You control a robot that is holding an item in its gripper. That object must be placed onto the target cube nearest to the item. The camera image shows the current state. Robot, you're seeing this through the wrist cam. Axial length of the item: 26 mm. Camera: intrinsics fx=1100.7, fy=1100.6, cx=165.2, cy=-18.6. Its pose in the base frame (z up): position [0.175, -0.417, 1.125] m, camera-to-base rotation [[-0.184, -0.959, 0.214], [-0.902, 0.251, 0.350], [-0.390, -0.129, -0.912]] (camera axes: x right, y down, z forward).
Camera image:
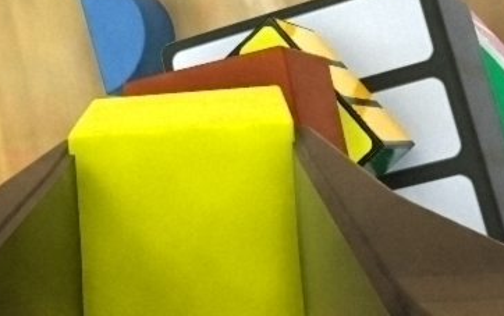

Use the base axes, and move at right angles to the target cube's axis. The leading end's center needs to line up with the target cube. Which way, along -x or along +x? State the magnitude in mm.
+x, 4.2 mm
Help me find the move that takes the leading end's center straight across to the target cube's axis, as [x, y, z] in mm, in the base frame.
[4.2, -1.4, 0.0]
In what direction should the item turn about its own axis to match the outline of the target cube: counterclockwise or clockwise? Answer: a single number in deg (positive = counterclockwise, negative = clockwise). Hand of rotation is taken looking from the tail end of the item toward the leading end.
9
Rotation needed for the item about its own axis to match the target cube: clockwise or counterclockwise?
Counterclockwise
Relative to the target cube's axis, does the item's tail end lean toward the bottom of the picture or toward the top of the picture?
Down
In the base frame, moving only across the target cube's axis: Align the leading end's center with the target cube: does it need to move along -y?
Yes
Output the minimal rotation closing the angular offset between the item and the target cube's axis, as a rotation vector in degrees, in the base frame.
[-17, 15, 0]
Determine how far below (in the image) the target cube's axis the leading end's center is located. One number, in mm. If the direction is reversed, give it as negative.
4.3
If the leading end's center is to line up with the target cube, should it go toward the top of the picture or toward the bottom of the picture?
Up
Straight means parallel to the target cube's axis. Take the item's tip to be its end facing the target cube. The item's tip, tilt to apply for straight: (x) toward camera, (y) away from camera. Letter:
x
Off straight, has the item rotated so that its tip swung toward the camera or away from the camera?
Away from the camera
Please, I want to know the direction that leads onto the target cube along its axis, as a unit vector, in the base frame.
[0.00, 0.00, -1.00]
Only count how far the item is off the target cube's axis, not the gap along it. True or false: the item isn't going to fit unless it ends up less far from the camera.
True
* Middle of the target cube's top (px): [215, 151]
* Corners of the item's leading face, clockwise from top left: [92, 98], [280, 84], [295, 271], [108, 283]
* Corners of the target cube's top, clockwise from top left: [119, 82], [282, 42], [321, 227], [150, 258]
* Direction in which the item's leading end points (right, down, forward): [0.05, -0.05, 1.00]
